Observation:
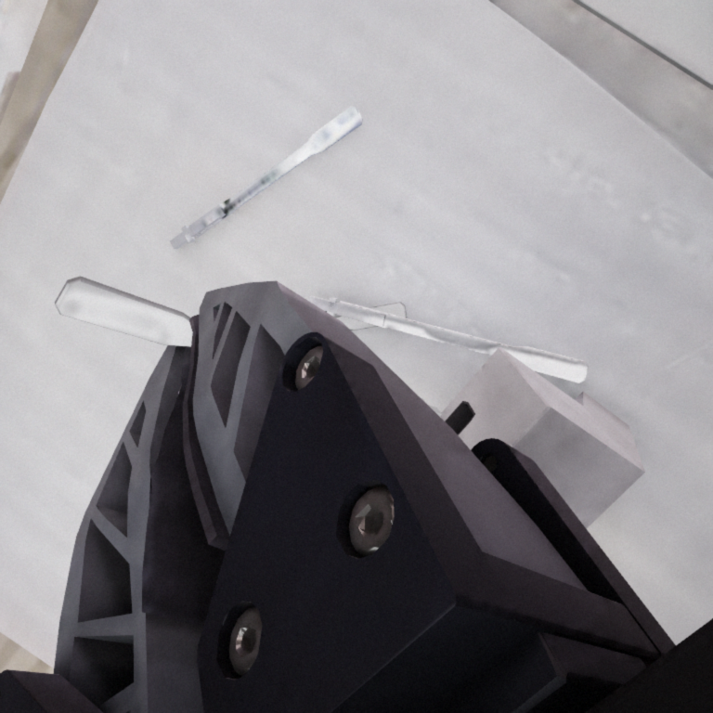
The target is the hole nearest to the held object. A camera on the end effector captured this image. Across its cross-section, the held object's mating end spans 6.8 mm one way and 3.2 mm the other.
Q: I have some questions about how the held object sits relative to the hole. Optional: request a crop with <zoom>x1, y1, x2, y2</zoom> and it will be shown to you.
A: <zoom>380, 370, 490, 480</zoom>
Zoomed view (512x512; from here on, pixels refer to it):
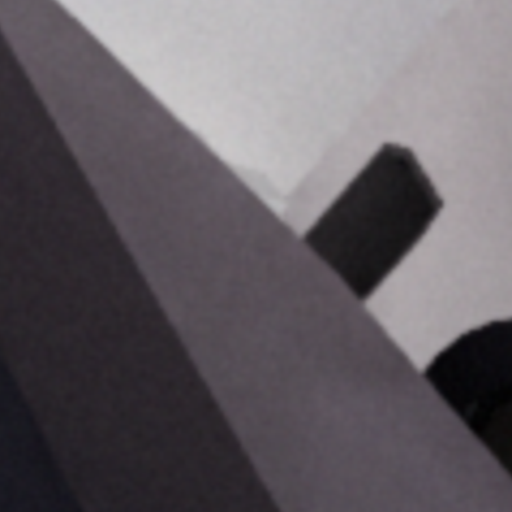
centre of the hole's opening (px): x=349, y=250
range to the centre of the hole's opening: 17.0 cm
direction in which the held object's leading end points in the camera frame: [0.68, 0.26, 0.69]
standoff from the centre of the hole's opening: 3 mm
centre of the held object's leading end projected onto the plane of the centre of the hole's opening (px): x=291, y=232

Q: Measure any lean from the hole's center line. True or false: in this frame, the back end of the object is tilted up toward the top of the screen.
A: False

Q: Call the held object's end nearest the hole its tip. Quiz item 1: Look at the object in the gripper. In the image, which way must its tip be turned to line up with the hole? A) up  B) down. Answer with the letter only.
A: B

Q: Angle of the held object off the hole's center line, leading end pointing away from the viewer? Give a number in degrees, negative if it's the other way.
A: 22

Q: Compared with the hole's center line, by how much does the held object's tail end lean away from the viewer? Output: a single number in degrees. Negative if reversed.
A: -22

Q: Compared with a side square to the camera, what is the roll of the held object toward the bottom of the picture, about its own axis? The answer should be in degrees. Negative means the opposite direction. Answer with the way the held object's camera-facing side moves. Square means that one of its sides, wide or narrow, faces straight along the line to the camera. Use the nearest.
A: 30

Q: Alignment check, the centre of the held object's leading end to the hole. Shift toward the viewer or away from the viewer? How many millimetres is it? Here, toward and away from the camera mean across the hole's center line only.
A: 6 mm toward
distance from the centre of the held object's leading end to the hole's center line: 6 mm
